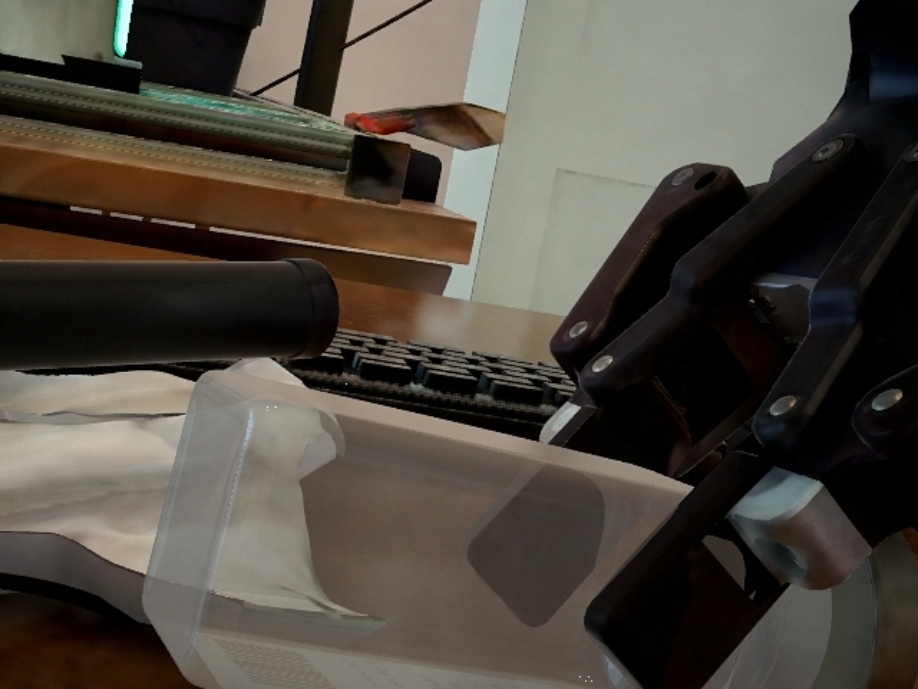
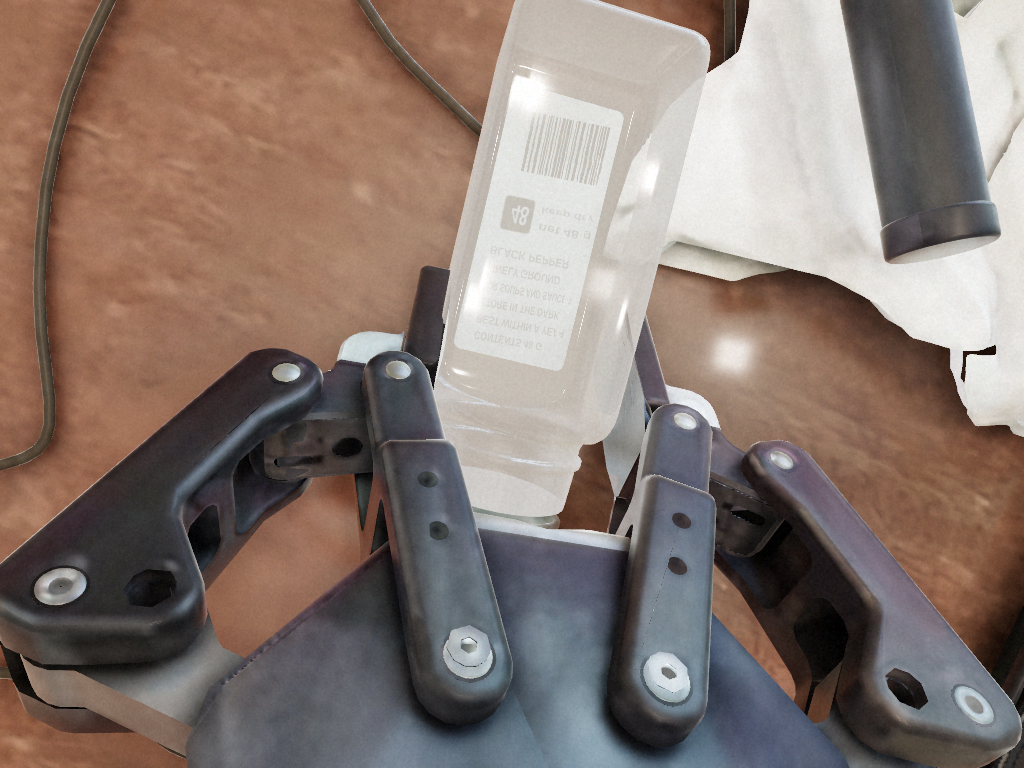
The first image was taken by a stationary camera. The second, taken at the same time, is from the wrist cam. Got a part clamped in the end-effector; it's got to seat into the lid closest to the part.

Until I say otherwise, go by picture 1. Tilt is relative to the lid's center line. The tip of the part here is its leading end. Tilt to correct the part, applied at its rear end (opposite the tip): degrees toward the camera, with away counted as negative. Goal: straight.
-3°
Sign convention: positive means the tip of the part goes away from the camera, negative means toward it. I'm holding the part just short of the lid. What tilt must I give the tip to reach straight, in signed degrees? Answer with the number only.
-3
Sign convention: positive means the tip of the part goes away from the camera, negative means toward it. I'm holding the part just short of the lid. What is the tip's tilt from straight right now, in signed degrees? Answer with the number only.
3
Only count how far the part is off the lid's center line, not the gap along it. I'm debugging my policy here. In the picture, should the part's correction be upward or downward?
Upward
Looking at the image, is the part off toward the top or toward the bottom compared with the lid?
It's off toward the bottom of the image.
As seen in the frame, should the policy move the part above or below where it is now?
Above
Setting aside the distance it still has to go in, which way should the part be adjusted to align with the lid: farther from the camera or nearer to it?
Nearer
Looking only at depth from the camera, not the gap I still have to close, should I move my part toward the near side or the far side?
Toward the near side.
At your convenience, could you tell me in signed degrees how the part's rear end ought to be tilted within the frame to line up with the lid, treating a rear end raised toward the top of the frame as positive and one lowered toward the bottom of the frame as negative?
-6°
